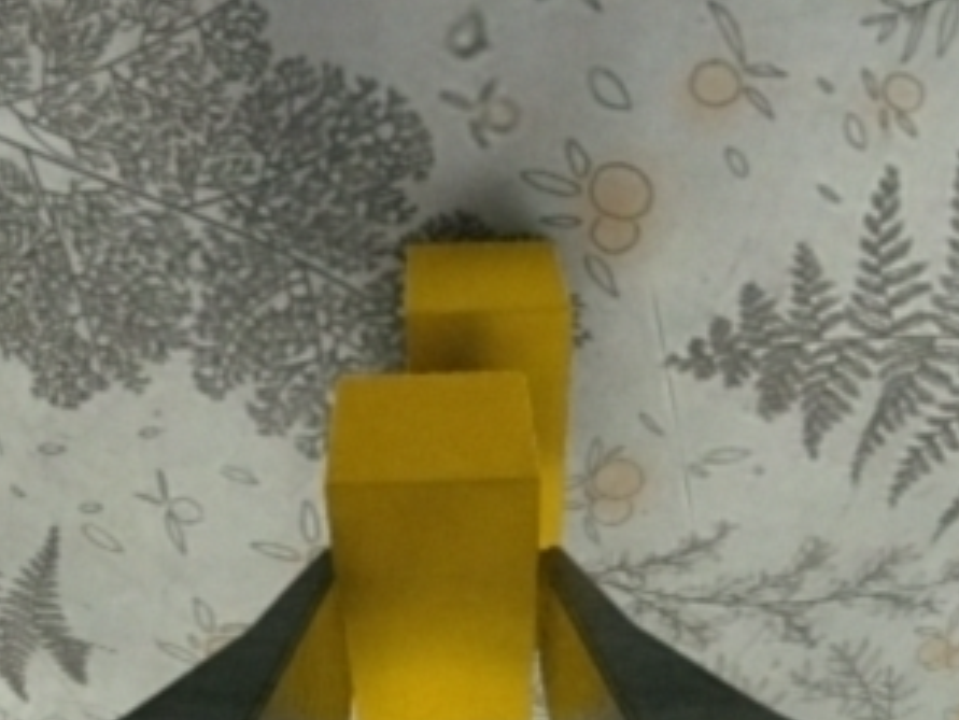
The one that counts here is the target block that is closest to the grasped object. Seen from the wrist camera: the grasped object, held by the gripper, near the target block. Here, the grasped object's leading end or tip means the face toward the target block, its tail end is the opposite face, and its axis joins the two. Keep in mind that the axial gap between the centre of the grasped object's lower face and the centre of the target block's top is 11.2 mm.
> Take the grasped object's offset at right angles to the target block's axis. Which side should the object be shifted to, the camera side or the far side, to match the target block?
The camera side, 3.2 mm.
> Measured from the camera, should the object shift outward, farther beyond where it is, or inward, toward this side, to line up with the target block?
Inward
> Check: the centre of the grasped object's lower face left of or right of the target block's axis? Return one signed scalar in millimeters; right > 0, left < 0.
-8.9
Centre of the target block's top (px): (490, 446)
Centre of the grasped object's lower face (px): (436, 509)
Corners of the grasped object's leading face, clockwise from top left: (336, 374), (525, 368), (520, 619), (364, 624)
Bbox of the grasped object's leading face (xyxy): [336, 368, 525, 624]
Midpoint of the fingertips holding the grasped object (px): (437, 534)
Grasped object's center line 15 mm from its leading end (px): (437, 577)
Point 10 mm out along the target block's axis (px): (493, 484)
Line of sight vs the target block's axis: 35°
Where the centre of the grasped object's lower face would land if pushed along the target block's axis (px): (435, 466)
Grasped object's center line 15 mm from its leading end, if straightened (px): (438, 575)
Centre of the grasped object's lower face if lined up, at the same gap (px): (494, 489)
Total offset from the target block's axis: 9.5 mm
